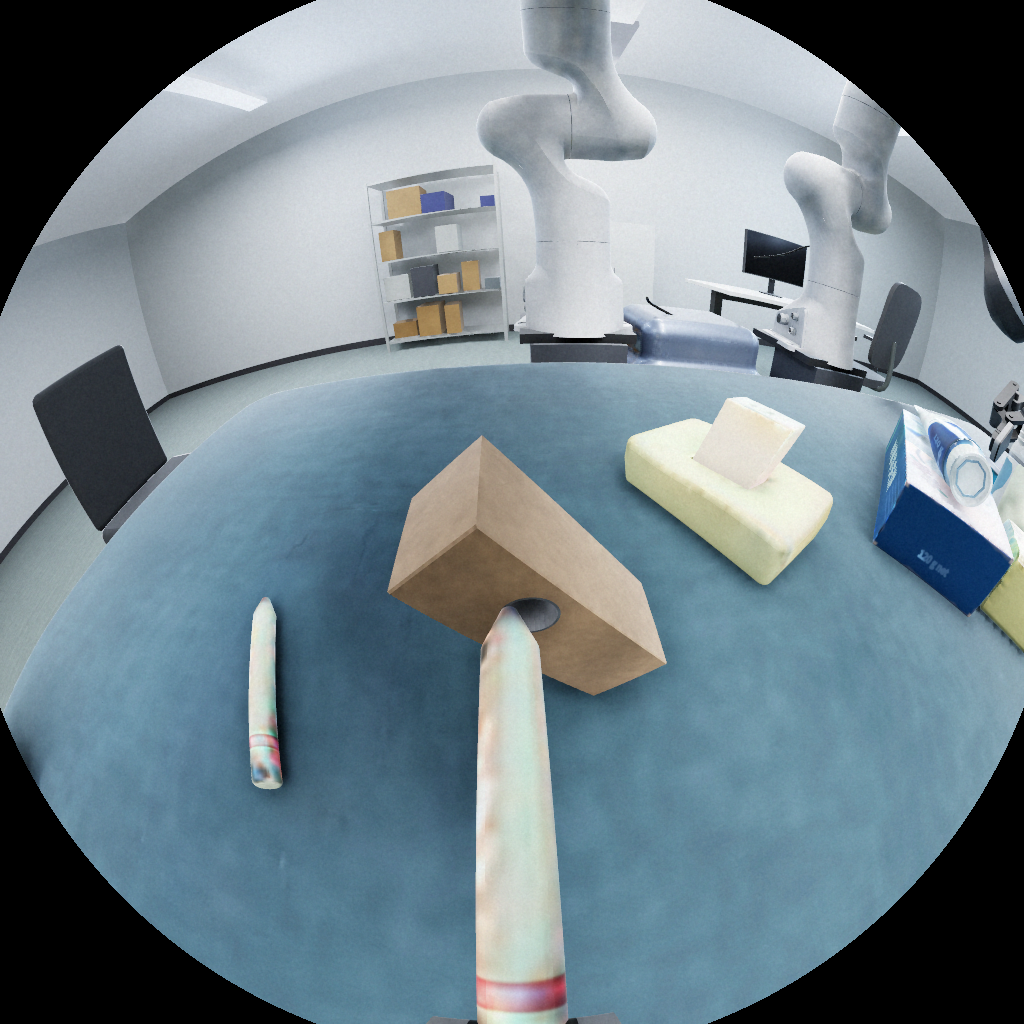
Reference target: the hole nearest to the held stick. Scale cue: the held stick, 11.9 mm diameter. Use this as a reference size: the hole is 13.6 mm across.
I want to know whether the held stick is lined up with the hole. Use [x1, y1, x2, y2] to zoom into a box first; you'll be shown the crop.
[340, 510, 660, 830]
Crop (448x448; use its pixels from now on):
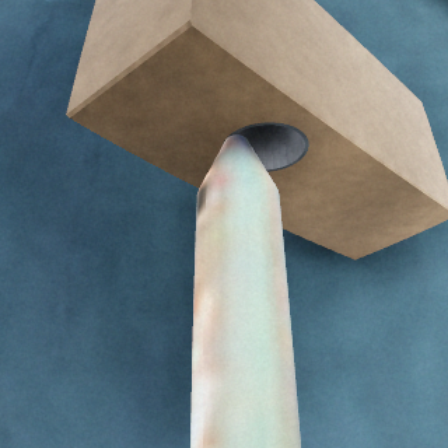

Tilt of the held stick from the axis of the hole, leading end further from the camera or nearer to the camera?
further

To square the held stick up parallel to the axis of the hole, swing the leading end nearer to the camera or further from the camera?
nearer

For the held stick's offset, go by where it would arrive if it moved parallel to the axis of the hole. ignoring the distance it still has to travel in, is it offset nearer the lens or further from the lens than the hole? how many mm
nearer the lens, 5.8 mm

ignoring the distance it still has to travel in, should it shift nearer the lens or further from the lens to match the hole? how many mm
further from the lens, 5.8 mm
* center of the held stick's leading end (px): [236, 141]
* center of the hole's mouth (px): [265, 148]
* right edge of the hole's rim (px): [305, 146]
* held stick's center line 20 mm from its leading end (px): [239, 248]
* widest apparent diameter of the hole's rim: 79 px
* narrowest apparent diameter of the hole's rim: 45 px
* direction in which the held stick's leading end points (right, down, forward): [-0.03, -0.55, 0.84]
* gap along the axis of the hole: 2.2 mm
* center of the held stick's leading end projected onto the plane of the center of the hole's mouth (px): [236, 130]
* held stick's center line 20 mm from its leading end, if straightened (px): [240, 254]
